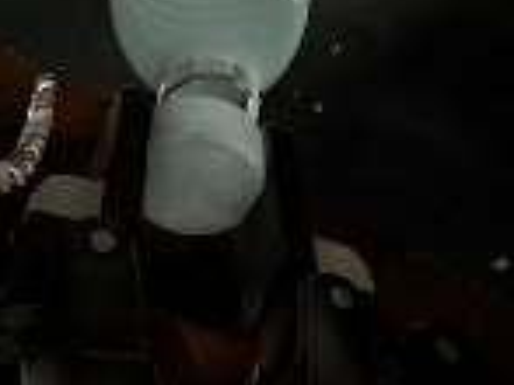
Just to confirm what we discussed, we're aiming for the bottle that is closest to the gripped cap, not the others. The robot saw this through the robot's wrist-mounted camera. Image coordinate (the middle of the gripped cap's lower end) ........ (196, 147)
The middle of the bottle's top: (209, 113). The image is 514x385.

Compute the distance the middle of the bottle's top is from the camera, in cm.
18.3 cm

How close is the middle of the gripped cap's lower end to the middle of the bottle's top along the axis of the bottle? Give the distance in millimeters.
11.6 mm

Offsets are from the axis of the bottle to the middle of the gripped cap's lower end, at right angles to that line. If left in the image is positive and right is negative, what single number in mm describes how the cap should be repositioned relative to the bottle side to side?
-2.9 mm

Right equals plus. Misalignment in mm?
-2.9 mm

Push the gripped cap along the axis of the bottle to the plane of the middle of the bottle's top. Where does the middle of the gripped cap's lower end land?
(197, 113)

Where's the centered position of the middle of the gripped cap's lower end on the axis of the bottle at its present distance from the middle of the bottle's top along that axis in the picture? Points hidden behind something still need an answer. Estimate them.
(209, 148)

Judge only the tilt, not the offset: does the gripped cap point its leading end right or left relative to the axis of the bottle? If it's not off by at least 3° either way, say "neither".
neither
